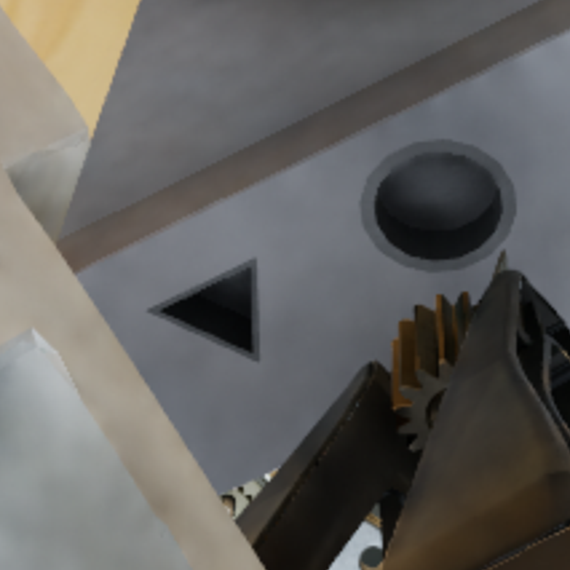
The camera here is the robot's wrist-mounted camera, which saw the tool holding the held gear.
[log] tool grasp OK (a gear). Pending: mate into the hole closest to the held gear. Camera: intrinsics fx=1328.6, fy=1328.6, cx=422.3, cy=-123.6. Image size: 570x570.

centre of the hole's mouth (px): (438, 207)
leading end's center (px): (458, 344)
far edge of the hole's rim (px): (441, 260)

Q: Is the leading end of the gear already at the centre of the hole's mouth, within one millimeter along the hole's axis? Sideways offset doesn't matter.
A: no
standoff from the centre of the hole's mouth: 29 mm
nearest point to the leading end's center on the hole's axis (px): (444, 328)
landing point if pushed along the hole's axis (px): (450, 221)

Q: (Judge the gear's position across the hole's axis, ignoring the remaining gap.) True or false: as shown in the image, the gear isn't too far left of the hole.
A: True

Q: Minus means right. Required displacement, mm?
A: 2 mm

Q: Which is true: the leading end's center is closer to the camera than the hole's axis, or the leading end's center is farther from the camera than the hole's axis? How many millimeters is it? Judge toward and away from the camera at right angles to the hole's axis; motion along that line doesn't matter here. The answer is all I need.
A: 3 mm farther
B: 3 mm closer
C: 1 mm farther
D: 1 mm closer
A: A

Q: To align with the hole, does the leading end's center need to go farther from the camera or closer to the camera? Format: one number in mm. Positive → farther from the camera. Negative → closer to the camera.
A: -3

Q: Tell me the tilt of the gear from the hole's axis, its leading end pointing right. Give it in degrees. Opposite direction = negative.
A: 0
